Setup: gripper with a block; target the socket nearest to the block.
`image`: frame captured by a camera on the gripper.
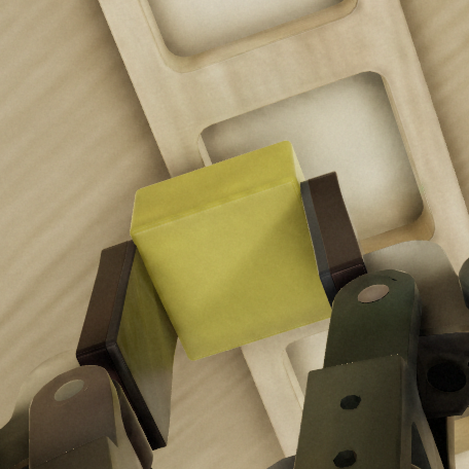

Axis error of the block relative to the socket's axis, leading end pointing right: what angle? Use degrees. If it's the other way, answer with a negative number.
0.8
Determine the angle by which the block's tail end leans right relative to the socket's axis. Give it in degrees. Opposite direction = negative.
-0.8
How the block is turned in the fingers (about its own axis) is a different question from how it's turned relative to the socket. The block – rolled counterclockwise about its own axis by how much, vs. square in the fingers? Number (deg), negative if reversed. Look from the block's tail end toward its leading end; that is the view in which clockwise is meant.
0.2
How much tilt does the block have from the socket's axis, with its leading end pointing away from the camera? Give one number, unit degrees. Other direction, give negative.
-6.4
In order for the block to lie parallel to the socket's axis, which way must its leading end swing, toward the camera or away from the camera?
away
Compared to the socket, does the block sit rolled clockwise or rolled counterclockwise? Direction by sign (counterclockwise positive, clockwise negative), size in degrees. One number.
0.3
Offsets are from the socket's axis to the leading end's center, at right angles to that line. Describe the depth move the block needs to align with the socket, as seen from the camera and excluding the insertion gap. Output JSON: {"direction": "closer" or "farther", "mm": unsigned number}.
{"direction": "closer", "mm": 4}
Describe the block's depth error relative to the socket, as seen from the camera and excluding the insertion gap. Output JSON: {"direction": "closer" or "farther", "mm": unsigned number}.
{"direction": "farther", "mm": 4}
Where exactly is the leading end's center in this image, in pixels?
(238, 228)
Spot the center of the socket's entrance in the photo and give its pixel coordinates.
(318, 187)
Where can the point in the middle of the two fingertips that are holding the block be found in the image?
(236, 246)
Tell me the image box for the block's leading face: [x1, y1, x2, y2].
[133, 136, 338, 314]
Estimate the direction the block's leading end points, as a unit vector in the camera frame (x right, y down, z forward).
[-0.04, -0.41, 0.91]
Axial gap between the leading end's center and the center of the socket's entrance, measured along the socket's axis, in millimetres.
5 mm
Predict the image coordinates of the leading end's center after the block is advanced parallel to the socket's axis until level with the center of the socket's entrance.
(238, 219)
